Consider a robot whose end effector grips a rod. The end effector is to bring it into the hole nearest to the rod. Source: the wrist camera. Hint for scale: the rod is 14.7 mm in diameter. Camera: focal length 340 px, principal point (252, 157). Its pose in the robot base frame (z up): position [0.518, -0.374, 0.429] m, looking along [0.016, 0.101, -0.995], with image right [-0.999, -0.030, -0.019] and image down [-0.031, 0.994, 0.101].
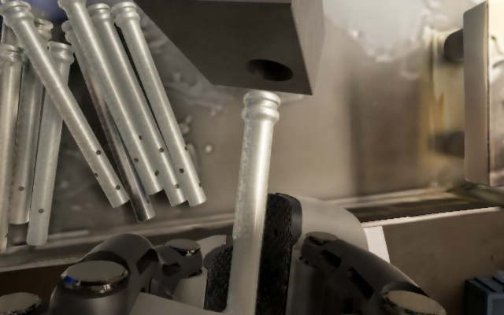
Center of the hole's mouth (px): (268, 70)
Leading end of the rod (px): (262, 96)
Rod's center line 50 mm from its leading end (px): (248, 223)
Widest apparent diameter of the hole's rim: 49 px
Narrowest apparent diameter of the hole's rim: 20 px
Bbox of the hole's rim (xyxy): [244, 59, 293, 81]
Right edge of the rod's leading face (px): (280, 98)
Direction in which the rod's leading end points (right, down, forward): [0.11, -0.98, 0.15]
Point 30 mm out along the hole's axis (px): (253, 142)
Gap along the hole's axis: 11 mm
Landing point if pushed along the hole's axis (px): (268, 70)
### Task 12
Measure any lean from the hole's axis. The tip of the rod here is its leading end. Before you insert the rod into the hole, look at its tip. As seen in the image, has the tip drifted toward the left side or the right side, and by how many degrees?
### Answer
The left side, 5.8 degrees
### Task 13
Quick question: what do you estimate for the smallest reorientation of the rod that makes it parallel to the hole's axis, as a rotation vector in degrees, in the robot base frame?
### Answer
[0, 1, -6]
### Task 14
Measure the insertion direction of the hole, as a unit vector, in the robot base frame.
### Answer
[-0.18, -0.95, -0.24]
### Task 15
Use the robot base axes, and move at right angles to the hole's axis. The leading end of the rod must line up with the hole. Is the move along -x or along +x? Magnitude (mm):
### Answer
0 mm
